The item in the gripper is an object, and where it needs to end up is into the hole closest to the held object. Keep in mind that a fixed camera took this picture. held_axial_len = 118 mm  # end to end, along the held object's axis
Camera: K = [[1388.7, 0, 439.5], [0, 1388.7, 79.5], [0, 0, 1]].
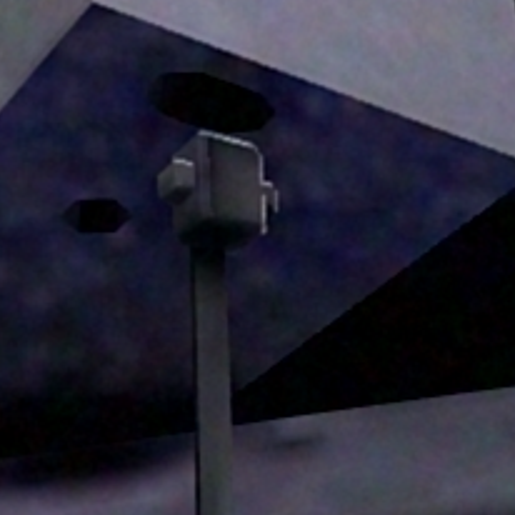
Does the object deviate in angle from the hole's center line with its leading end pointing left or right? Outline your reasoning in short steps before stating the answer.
Leading end at [217, 146]
20 mm back along its center line: [215, 349]
If it were straight, that would be at [223, 344]
The difference has a component of 8.0 px left
At about 12.24 px/mm, that's 8.0 / 12.24 = 0.7 mm
Its tail end leans asin(0.7 / 20) = 2° that way, so its leading end points right
So: Right

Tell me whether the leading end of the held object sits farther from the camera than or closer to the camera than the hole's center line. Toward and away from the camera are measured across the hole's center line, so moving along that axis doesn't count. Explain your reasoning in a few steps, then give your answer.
Leading end at [217, 146], hole at [209, 104]
Gap along the axis ≈ 5.9 mm
Pushed straight in, it lands at [215, 95]
Its miss has a component of 8.9 px closer to the camera
Scale that way ≈ 6.37 px/mm
Offset = 8.9 / 6.37 = 1.4 mm
So: Closer

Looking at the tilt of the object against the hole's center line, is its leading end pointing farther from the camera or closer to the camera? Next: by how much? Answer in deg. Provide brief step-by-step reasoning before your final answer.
If it were straight, the object would be seen about 55° from end-on
It's seen about 57° from end-on
Its tail end leans 57 - 55 = 2° farther from the camera, so its leading end points closer to the camera
So: 2° closer
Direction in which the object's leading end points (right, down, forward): [-0.08, -0.82, 0.57]
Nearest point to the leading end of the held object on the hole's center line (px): [211, 155]
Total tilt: 3°
